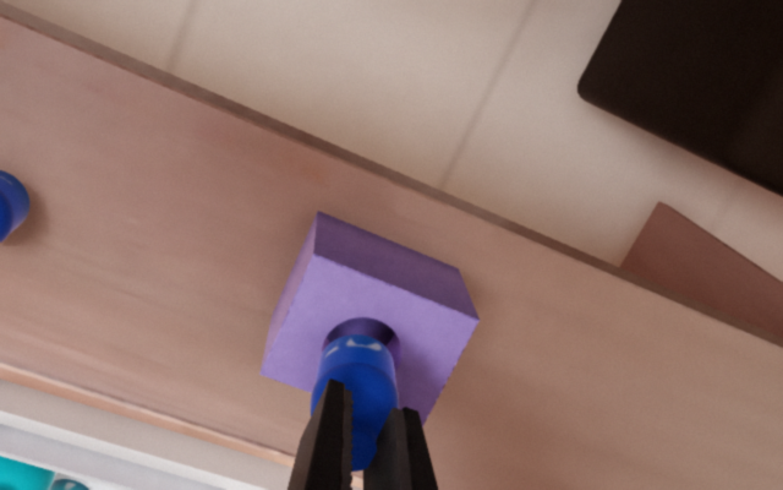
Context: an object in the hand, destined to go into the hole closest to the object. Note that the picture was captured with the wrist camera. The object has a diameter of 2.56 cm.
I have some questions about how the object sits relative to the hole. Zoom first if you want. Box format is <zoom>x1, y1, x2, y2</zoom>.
<zoom>220, 220, 490, 490</zoom>
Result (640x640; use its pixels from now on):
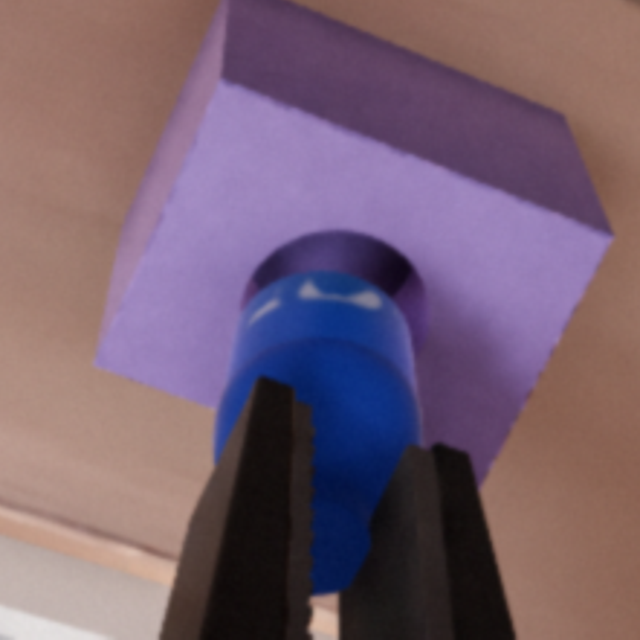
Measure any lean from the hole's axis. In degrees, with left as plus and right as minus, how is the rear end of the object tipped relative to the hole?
+2.5°
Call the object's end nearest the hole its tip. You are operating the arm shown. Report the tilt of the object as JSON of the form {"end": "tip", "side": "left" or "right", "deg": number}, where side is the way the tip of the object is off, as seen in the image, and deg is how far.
{"end": "tip", "side": "right", "deg": 2.5}
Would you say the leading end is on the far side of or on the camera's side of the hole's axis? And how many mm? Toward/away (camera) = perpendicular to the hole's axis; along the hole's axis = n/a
Camera's side, 5.4 mm
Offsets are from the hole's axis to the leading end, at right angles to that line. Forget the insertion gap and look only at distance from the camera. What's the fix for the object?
Move it away from the camera.
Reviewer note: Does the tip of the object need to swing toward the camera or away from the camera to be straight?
The tip needs to swing 5.2° away from the camera.
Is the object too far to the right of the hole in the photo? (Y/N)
N
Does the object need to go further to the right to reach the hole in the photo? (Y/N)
Y
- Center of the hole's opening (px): (335, 317)
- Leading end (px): (322, 344)
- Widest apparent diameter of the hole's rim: 190 px
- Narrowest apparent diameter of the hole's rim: 170 px
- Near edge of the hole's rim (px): (331, 230)
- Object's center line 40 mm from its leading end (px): (314, 547)
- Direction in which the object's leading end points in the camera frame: [-0.02, -0.42, 0.91]
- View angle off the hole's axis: 27.7 deg
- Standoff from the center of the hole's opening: 17.6 mm
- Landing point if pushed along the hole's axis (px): (319, 284)
